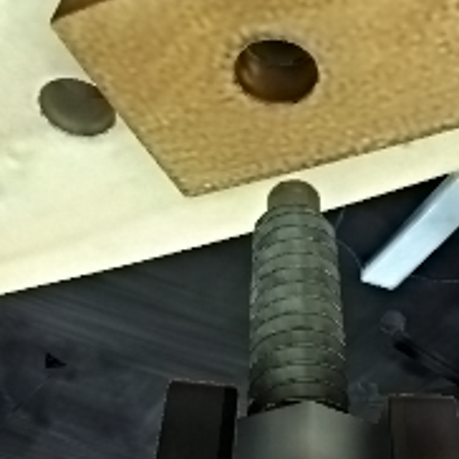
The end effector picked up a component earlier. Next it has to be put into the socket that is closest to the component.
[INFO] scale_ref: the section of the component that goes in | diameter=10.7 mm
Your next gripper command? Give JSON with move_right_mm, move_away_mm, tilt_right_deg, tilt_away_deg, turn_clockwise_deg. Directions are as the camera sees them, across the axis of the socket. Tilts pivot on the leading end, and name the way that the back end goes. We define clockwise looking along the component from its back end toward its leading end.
{"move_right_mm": -4.0, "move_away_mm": -9.9, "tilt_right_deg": -3, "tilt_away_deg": 10, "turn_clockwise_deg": 0}
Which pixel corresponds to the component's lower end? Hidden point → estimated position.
(293, 197)
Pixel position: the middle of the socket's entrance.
(275, 74)
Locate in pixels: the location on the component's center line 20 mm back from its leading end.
(296, 304)
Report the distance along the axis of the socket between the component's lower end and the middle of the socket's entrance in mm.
14.4 mm
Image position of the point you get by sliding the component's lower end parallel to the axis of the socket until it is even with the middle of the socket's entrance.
(298, 124)
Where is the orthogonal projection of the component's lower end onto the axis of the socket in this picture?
(267, 147)
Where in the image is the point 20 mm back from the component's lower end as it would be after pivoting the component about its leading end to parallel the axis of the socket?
(284, 320)
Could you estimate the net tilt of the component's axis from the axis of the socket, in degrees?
10
